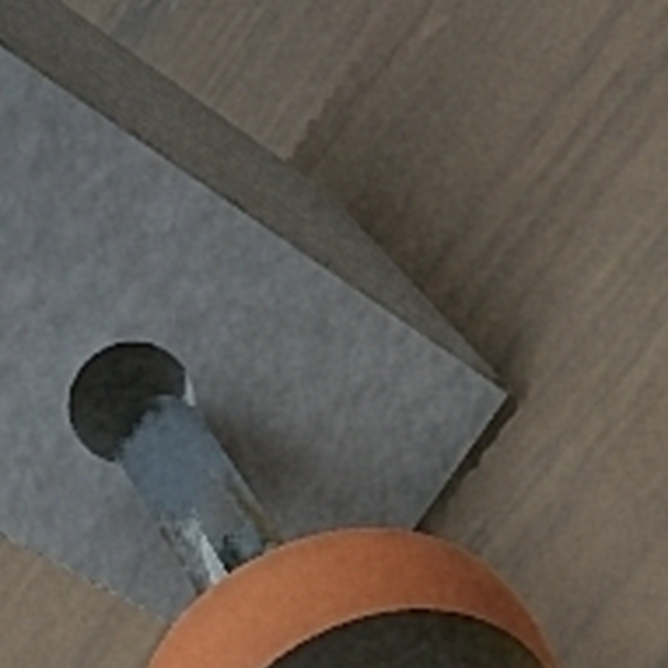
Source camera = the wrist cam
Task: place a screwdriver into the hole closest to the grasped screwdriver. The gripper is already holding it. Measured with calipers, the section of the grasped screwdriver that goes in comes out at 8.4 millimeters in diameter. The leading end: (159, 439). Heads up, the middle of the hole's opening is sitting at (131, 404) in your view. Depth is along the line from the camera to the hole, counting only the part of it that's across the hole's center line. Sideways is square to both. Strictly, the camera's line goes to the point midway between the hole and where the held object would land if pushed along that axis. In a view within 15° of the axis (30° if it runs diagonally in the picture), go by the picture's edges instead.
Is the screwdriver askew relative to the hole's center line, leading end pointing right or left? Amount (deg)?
0.3 deg left
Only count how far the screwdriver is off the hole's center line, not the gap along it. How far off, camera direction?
3 mm too far from the camera.
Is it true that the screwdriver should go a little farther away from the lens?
No
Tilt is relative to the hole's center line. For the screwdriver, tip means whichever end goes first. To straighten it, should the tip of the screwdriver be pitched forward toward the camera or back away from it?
The tip should be pitched back away from the camera.
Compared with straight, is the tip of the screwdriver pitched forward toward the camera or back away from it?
The tip is pitched forward toward the camera.
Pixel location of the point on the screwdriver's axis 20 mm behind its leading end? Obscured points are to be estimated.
(224, 541)
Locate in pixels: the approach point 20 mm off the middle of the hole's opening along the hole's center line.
(190, 499)
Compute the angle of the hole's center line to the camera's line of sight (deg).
25.9
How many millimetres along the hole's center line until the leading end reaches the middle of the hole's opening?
1 mm
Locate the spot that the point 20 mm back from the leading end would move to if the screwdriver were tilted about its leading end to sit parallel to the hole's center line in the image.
(220, 536)
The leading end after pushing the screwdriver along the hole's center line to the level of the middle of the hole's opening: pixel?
(155, 432)
